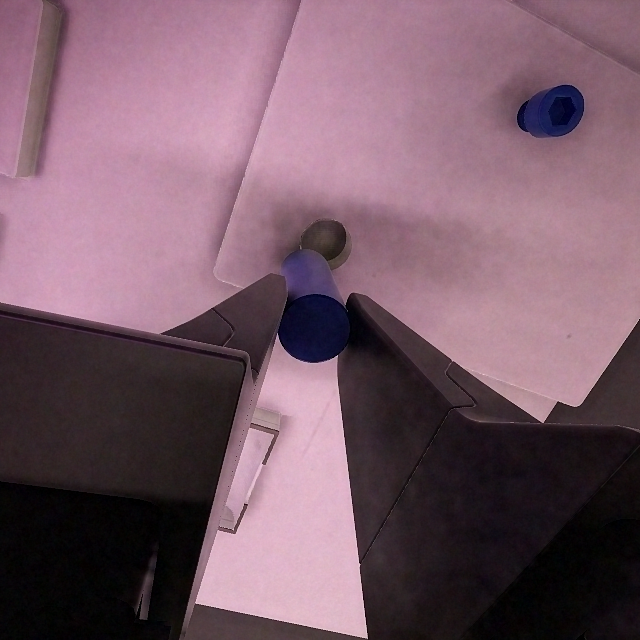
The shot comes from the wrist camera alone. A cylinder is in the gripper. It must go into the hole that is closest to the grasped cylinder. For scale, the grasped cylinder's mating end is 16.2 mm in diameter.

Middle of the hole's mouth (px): x=326, y=245
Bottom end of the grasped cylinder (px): x=305, y=273
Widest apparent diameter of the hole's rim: 52 px
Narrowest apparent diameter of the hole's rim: 50 px
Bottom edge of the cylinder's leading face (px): x=305, y=297
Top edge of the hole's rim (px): x=326, y=218
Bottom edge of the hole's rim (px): x=325, y=270
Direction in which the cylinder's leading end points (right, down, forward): [-0.07, -0.35, 0.94]
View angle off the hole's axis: 11.5°
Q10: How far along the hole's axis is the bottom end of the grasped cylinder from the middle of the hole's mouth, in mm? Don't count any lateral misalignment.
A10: Unclear from nearly end-on: roughly 0 to 6 mm. A side view would help.
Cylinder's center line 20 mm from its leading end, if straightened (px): x=307, y=290
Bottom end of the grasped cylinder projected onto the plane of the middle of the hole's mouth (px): x=304, y=271
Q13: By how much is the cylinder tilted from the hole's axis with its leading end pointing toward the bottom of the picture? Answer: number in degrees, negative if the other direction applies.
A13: 0.2
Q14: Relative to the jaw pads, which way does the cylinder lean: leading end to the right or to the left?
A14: Right
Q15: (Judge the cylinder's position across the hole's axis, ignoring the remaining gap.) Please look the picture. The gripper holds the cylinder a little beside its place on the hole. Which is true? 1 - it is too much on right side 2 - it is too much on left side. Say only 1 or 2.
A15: 2
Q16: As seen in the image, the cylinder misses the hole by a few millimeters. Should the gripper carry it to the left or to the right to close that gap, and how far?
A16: To the right, 7.0 mm
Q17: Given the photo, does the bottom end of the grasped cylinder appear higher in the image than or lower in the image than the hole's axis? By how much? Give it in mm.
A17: 8.6 mm lower
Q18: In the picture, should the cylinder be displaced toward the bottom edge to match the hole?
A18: No
